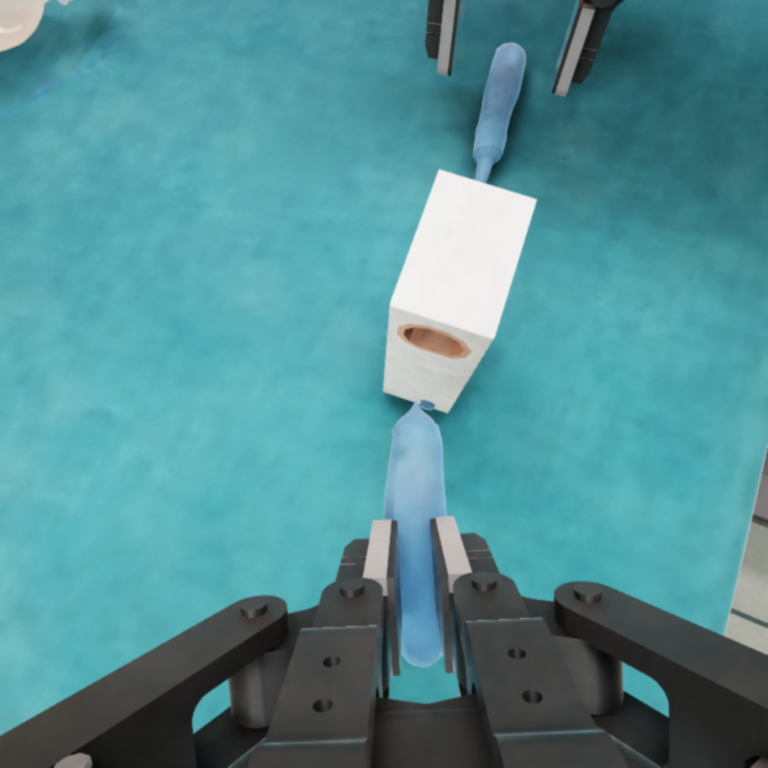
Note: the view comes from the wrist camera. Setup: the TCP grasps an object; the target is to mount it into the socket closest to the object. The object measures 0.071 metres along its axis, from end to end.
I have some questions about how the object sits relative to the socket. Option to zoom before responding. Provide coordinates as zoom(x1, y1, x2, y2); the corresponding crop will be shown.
zoom(220, 300, 570, 650)
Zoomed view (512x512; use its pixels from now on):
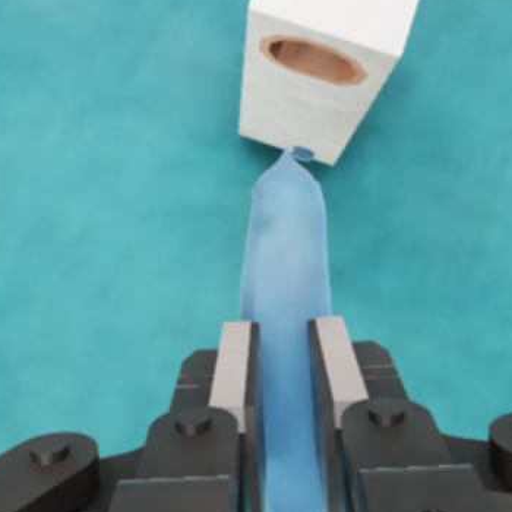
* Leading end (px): [286, 145]
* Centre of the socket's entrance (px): [312, 61]
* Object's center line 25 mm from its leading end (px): [285, 271]
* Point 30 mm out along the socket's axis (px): [264, 205]
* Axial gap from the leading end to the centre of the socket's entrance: 15.8 mm
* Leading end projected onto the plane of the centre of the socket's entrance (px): [310, 74]

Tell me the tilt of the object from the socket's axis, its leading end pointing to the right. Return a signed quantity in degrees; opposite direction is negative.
-17.4

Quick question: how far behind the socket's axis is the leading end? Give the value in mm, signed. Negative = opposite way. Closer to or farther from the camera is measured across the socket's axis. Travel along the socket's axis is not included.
7.2

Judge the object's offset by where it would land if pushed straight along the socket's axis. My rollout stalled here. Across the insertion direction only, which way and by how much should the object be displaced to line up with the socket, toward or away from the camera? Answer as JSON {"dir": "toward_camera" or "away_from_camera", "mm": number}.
{"dir": "toward_camera", "mm": 7.2}

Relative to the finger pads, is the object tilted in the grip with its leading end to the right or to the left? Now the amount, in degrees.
Right, 4.2°
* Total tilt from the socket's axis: 17.4°
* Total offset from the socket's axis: 7.2 mm
